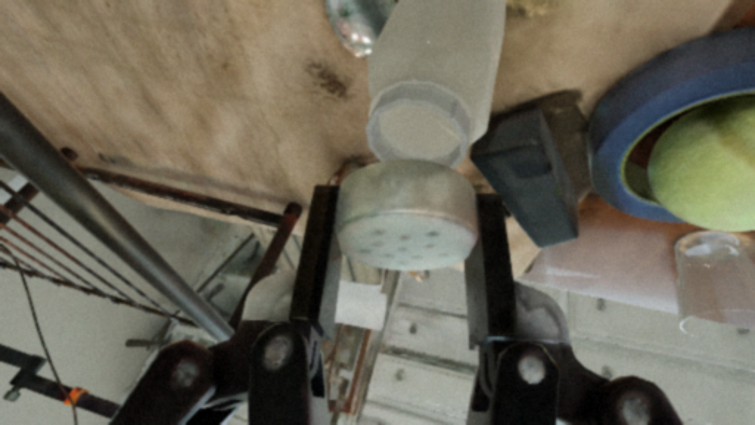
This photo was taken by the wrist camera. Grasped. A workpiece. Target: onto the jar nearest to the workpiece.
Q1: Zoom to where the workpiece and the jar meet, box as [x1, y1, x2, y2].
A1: [320, 60, 550, 290]
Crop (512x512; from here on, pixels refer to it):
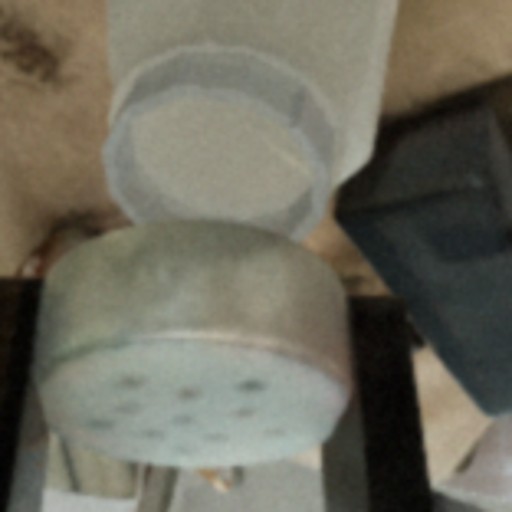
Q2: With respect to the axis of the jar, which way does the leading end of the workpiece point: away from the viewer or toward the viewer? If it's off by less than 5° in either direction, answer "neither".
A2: neither
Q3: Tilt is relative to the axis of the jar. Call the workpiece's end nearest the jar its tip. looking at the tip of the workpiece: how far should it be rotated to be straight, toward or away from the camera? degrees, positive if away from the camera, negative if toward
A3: +4°
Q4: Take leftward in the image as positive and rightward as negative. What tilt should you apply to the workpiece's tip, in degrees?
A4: -13°
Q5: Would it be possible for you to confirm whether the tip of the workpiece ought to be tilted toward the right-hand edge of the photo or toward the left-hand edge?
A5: It ought to be tilted toward the right-hand edge.
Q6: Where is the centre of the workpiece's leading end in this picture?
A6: (189, 308)
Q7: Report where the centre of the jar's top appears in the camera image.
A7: (211, 184)
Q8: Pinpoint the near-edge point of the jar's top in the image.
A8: (239, 91)
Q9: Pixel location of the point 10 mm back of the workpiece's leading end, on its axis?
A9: (187, 374)
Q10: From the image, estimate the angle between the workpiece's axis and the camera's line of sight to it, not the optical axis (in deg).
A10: 58°
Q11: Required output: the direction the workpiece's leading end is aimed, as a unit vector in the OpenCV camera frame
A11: [0.06, -0.86, 0.50]
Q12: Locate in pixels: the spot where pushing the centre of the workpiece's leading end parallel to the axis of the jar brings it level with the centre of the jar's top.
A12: (226, 185)
